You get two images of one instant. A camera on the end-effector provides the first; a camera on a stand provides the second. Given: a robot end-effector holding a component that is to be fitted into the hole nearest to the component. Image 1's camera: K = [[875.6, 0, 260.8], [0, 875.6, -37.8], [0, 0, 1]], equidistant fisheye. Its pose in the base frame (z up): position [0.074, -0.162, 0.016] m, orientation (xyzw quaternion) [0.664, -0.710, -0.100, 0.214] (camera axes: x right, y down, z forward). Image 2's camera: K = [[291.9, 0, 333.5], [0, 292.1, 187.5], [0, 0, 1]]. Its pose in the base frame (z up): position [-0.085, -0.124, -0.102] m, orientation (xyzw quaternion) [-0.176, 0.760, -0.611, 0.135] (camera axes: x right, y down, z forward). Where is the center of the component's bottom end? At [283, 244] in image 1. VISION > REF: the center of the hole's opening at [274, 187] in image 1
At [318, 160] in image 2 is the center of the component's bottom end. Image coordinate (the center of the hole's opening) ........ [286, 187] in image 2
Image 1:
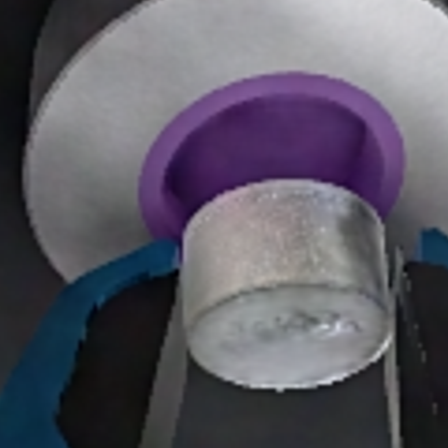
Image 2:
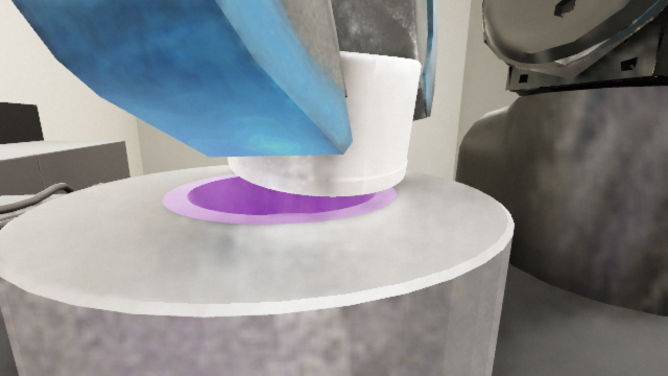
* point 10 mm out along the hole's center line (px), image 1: [284, 219]
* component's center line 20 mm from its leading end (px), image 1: [289, 327]
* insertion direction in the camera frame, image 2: [-0.01, 0.98, 0.22]
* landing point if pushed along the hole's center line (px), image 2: [318, 191]
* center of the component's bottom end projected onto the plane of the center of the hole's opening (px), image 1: [276, 220]

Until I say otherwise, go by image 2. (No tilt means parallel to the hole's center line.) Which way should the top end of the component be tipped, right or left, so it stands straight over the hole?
It should be tipped left.

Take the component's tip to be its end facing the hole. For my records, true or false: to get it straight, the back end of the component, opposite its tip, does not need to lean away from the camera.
False

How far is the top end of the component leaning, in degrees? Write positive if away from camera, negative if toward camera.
-11°

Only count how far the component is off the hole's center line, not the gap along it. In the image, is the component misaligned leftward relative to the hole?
No

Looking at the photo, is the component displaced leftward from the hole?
No

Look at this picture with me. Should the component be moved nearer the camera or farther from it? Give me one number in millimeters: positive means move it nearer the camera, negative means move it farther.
-4.8 mm

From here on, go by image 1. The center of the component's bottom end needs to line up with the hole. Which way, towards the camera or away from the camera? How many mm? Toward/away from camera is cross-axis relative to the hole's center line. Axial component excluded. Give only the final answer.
towards, 9.2 mm

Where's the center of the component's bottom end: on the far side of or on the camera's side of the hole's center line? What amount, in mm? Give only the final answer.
far side, 9.2 mm
